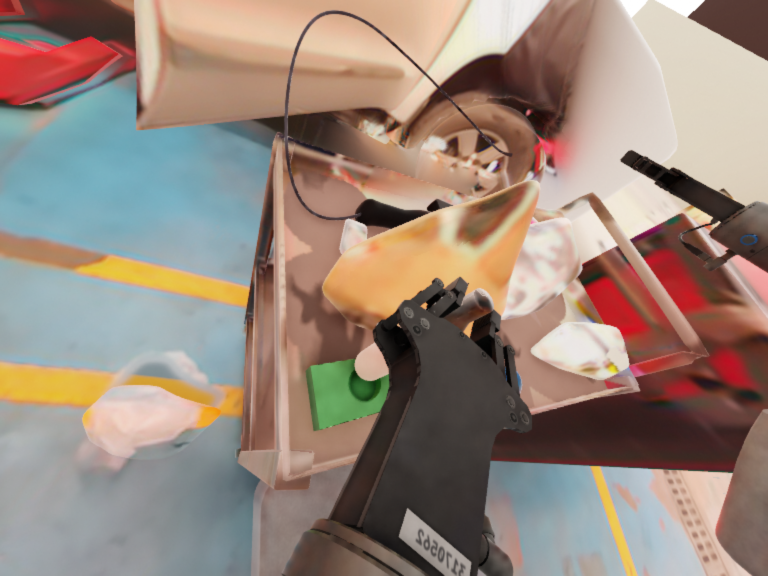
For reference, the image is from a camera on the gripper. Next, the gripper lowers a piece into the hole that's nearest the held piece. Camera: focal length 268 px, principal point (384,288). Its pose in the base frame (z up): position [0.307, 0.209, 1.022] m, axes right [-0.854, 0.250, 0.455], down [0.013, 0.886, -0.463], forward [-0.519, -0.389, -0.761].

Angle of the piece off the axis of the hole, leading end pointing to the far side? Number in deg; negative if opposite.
-5
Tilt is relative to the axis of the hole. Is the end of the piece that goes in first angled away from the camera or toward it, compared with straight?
toward
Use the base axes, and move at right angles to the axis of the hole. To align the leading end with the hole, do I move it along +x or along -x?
+x
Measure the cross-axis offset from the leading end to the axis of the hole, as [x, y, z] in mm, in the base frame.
[7.3, 16.7, 0.0]
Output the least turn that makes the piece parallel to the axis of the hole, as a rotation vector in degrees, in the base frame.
[-1, 5, 0]
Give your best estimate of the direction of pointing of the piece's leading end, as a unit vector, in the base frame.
[0.08, 0.01, -1.00]
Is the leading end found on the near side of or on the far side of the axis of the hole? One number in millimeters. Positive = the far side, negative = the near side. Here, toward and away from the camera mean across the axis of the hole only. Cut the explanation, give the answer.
11
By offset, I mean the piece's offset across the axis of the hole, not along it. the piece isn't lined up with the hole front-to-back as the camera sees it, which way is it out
back, away from the camera
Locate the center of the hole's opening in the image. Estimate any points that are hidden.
(365,383)
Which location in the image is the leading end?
(368,365)
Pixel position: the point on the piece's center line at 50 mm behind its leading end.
(393,351)
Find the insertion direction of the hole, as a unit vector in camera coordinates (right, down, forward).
[-0.46, 0.46, 0.76]
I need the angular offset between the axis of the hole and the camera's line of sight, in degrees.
26 degrees
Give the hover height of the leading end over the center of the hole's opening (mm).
1 mm
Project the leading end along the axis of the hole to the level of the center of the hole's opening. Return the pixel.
(367,366)
